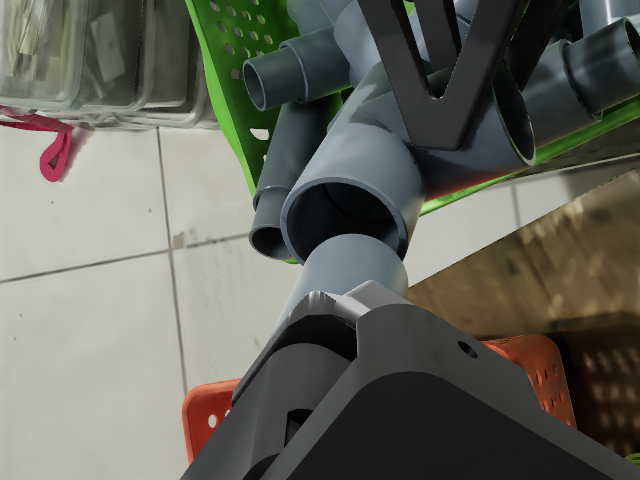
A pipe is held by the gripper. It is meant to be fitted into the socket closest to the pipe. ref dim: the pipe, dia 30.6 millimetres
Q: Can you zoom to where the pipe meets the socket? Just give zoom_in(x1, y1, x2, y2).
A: zoom_in(240, 110, 500, 370)
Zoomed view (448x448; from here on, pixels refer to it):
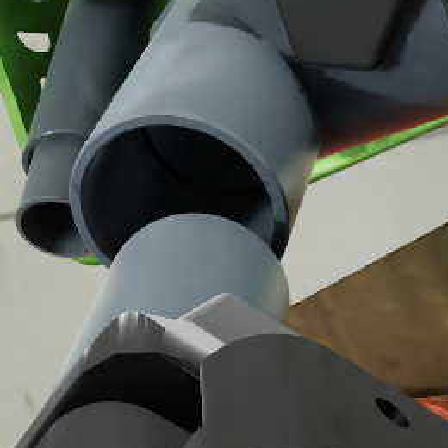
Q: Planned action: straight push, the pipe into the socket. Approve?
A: Not yet. Tilt the pipe's rear end 2 degrees left and 17 degrees away from the camera, pivoting on its leading end. Shift the pipe 9.0 mm left and 9.3 mm toward the camera. Then guide it straight in.
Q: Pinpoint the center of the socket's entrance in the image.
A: [176, 213]
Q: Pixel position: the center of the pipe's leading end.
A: [197, 300]
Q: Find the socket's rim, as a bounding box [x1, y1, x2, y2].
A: [82, 126, 274, 293]
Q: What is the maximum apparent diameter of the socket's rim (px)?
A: 197
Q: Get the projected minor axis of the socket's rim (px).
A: 158
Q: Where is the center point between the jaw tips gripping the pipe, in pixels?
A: [193, 407]
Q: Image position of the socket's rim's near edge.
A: [209, 135]
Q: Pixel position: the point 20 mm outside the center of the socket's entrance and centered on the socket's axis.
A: [142, 283]
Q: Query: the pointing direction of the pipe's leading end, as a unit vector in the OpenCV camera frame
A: [0.15, -0.33, 0.93]
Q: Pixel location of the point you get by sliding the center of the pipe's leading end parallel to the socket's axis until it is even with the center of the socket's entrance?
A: [207, 275]
